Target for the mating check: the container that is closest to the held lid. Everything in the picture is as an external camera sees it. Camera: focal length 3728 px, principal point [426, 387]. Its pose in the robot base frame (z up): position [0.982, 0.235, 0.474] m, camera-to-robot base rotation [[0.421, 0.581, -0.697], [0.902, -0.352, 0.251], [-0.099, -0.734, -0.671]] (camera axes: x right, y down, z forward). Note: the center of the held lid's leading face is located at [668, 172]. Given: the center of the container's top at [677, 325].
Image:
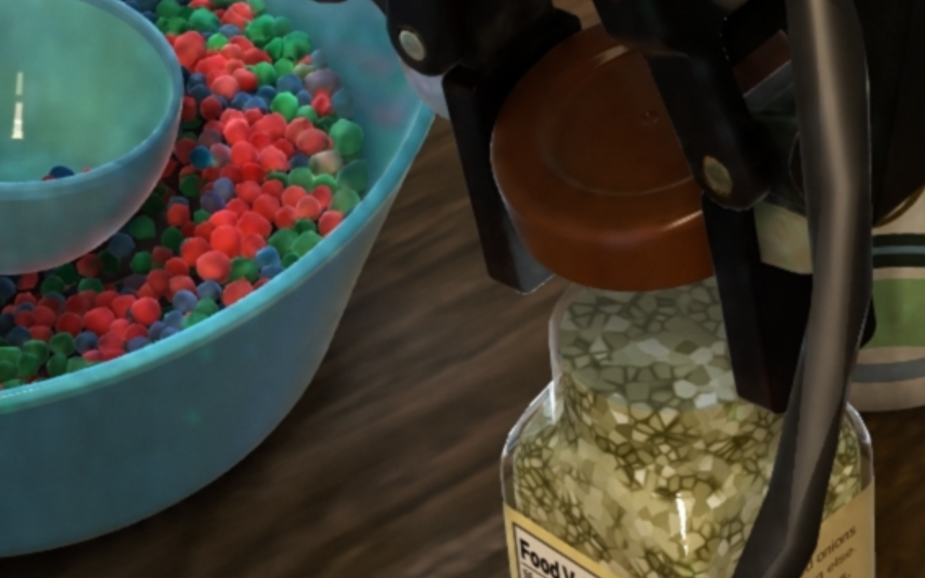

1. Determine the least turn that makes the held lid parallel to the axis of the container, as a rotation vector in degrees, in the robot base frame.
[-13, 0, 0]

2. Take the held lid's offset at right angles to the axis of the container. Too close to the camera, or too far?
Too close.

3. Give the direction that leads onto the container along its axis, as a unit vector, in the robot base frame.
[0.00, 0.00, -1.00]

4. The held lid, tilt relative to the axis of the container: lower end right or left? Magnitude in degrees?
Right, 11°

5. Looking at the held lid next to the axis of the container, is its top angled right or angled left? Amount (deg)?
Left, 11°

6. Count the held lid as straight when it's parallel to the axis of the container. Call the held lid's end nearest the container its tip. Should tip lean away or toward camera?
toward

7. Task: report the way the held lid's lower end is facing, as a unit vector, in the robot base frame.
[0.00, 0.22, -0.98]

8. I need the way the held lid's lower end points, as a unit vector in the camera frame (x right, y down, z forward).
[0.29, 0.64, 0.71]

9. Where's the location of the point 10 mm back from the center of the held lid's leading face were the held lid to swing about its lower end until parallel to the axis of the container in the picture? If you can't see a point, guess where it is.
[664, 115]

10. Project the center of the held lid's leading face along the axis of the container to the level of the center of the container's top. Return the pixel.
[679, 330]
